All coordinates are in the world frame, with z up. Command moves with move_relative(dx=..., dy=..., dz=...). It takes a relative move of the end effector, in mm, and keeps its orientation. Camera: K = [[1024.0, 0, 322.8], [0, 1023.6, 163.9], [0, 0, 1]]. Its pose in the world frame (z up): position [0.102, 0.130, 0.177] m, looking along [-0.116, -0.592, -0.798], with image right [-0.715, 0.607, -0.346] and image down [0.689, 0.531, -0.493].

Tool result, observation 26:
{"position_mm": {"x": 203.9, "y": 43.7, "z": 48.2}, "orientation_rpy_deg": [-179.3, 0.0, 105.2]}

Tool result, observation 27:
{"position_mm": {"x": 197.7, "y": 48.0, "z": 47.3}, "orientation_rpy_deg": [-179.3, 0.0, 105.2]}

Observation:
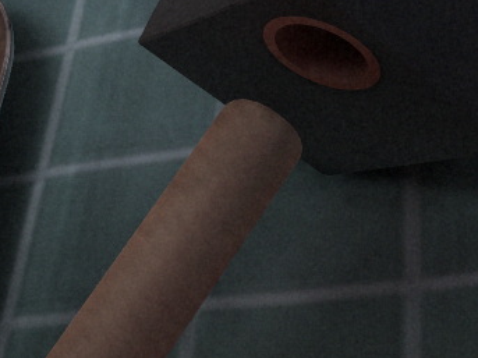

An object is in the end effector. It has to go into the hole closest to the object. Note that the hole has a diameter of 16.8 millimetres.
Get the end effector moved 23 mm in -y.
move_relative(dx=0.0, dy=-23.0, dz=0.0)

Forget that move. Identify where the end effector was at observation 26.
{"x": 203.9, "y": 43.7, "z": 48.2}
